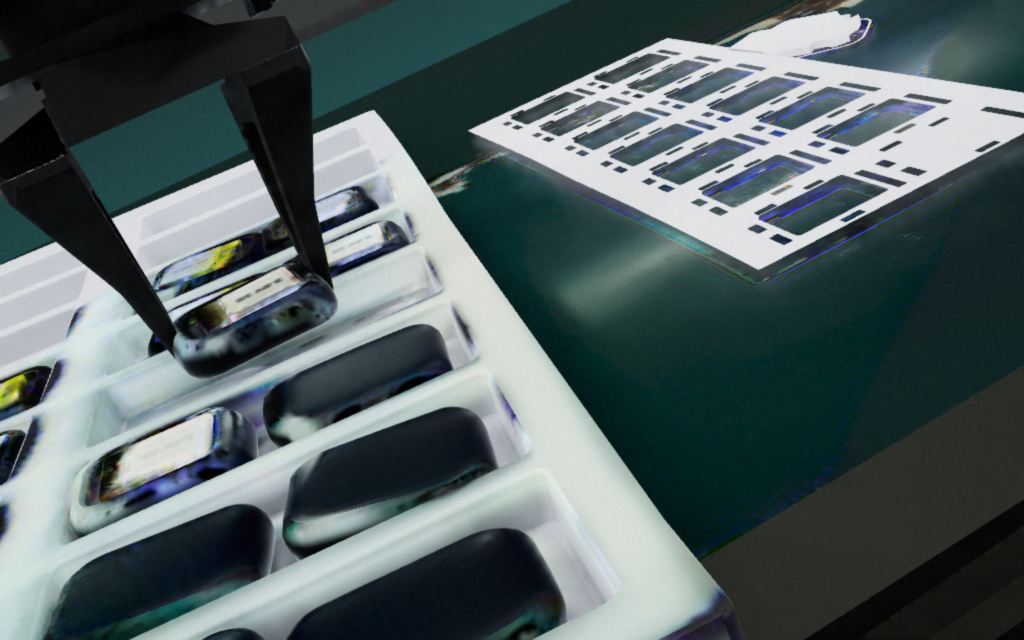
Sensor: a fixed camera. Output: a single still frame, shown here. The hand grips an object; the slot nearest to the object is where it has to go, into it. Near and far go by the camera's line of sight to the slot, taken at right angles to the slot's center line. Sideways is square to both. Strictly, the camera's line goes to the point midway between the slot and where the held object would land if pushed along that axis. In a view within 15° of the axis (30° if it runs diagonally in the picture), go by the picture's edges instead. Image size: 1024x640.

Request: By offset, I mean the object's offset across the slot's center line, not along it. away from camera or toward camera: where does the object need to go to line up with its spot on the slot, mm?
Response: away from camera, 3.7 mm
